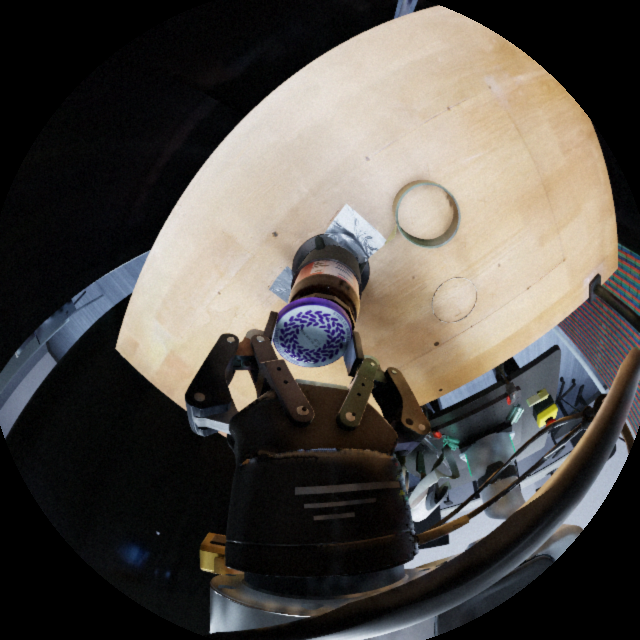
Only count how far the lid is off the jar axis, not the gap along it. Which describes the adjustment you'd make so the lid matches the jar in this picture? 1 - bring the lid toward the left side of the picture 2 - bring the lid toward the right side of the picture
2
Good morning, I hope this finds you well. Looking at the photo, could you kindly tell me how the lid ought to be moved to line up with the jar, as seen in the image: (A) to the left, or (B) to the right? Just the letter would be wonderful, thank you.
B
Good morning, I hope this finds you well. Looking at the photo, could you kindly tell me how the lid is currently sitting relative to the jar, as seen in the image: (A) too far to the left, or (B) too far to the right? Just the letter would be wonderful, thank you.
A
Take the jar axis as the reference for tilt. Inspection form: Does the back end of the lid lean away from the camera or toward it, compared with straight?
The back end leans 2° toward the camera.
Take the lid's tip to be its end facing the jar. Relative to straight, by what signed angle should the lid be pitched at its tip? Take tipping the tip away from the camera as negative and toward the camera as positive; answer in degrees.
+2°
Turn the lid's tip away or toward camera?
toward
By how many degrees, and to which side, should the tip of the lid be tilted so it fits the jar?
8° to the right
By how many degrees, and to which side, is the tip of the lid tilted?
8° to the left
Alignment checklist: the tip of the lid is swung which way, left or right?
left
